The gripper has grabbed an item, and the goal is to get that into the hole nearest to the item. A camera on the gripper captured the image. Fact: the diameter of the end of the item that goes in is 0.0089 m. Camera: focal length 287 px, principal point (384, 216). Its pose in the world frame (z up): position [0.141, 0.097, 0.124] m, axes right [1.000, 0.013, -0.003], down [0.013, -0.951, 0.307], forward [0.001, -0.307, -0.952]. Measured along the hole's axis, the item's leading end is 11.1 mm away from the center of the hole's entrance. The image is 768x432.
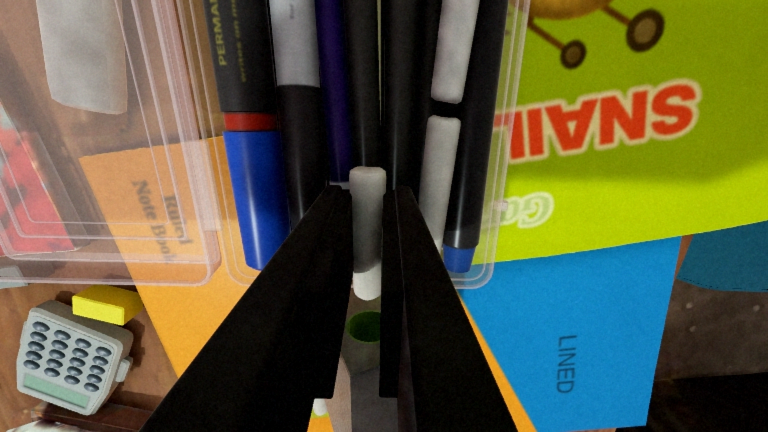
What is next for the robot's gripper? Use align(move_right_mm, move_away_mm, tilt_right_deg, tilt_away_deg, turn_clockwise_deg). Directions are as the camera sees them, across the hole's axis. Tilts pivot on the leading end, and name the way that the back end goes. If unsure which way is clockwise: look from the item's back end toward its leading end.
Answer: align(0.6, -0.4, 0, 4, 0)

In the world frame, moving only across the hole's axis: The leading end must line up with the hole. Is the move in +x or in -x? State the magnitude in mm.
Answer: +x, 0.6 mm

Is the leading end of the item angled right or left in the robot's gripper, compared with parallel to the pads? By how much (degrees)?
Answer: 0 degrees

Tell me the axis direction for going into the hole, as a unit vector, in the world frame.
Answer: [0.00, -1.00, 0.00]

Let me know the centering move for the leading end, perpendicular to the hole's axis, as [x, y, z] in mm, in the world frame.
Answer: [0.6, 0.0, 0.4]

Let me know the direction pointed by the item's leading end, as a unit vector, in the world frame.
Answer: [-0.01, -1.00, -0.06]

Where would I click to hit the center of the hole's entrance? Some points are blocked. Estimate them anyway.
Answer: (370, 325)

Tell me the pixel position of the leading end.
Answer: (368, 292)

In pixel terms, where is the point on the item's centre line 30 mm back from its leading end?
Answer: (368, 194)

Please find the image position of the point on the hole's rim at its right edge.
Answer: (393, 325)

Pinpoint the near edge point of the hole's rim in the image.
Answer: (370, 342)

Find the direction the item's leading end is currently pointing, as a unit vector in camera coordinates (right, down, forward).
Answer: [-0.02, 0.93, 0.37]

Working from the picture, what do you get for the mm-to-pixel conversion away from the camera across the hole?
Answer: 2.2

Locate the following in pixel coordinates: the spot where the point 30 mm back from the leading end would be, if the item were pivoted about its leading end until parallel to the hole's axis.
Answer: (367, 192)

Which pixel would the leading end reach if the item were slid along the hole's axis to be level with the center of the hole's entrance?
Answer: (368, 324)

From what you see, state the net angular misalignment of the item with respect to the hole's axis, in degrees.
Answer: 4 degrees
